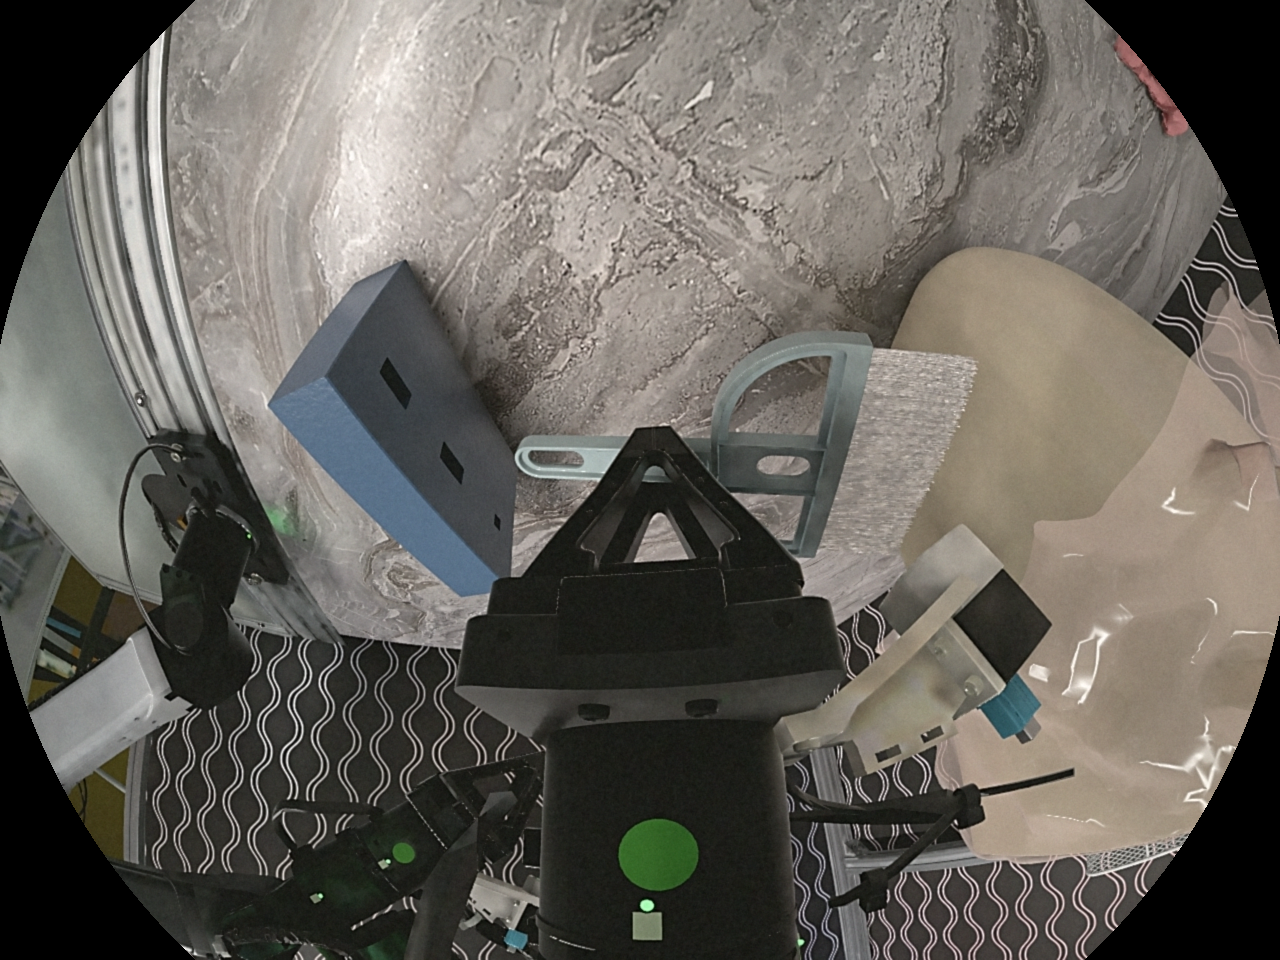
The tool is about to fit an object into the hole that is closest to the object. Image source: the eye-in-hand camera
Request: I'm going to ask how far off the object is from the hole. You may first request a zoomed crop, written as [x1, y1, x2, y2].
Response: [420, 320, 710, 610]
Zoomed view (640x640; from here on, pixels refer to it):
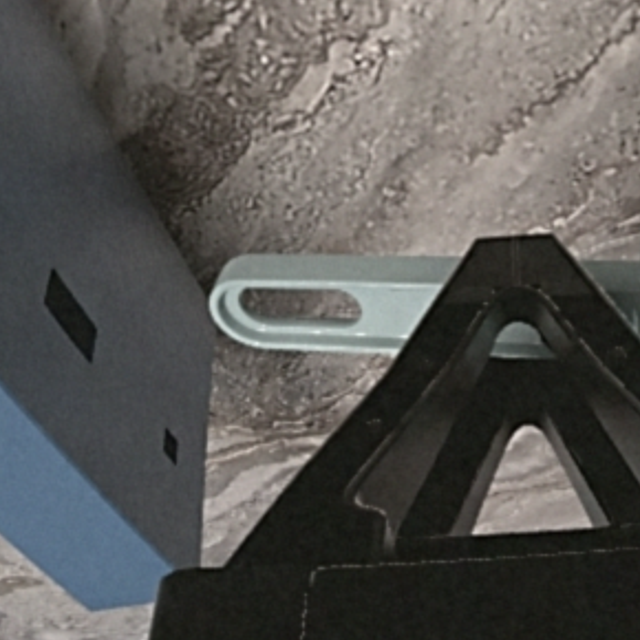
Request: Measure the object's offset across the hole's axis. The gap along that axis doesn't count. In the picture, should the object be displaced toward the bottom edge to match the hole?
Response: No
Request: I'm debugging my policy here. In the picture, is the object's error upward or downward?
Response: Downward
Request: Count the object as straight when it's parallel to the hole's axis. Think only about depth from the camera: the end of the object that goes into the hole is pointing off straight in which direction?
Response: Away from the camera
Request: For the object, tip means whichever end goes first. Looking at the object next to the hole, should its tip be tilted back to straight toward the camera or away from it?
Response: Its tip should be tilted back toward the camera.
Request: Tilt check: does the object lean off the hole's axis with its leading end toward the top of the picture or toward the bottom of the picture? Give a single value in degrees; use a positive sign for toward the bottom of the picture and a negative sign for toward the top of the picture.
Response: -13
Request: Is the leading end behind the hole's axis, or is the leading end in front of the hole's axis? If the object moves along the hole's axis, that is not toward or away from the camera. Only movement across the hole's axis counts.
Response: in front
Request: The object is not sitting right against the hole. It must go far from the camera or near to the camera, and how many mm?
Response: Far from the camera, by 4.0 mm.
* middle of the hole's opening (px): (71, 317)
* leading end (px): (217, 301)
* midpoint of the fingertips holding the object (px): (513, 304)
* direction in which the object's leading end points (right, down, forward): [-0.98, -0.04, 0.21]
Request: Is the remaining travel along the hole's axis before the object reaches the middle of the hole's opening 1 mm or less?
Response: no
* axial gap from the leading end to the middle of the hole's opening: 31.8 mm
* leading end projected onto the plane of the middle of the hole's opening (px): (67, 338)
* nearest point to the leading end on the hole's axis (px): (219, 279)
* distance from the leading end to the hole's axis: 5.5 mm
